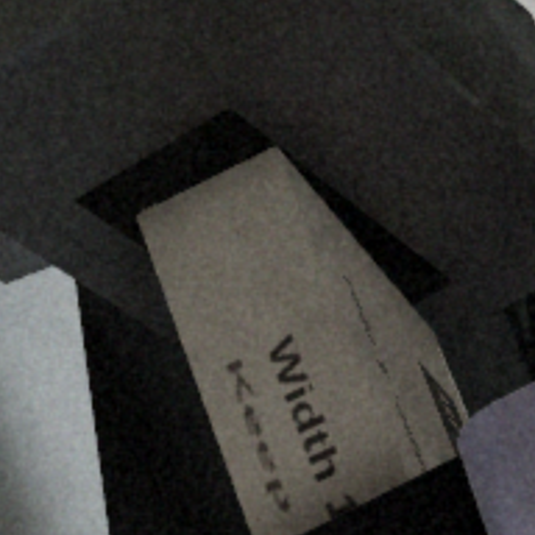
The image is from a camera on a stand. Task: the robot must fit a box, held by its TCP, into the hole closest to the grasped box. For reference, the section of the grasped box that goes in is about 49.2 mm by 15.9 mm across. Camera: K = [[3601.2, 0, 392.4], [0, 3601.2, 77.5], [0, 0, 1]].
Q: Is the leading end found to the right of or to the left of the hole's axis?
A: right

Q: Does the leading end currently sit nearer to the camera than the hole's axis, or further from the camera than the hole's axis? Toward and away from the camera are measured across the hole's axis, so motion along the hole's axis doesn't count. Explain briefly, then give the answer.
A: Leading end at (292, 274), hole at (273, 243)
Gap along the axis ≈ 2.7 mm
Pushed straight in, it lands at (284, 253)
Its miss has a component of 13.5 px further from the camera
Scale that way ≈ 4.87 px/mm
Offset = 13.5 / 4.87 = 2.8 mm
So: further

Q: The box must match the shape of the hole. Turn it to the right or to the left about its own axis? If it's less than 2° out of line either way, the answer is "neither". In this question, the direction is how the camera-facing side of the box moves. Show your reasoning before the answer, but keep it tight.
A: Across its leading end, its midline runs from (225, 307) to (359, 241)
Matched to the hole, that would run from (229, 311) to (355, 237)
So it's rolled about 7° to the right
So: left

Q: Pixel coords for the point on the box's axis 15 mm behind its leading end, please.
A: (337, 393)

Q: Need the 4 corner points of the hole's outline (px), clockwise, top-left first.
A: (73, 200), (228, 106), (454, 281), (313, 363)

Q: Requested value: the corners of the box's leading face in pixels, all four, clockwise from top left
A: (134, 213), (275, 142), (433, 329), (306, 392)

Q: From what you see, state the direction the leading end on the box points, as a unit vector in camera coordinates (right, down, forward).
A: [-0.33, -0.78, 0.53]

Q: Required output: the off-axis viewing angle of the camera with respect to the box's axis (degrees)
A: 60

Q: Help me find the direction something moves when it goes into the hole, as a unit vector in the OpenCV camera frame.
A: [-0.32, -0.78, 0.54]

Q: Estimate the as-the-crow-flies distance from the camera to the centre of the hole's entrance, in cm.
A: 37.5 cm

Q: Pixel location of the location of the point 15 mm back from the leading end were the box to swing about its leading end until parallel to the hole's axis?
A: (337, 393)
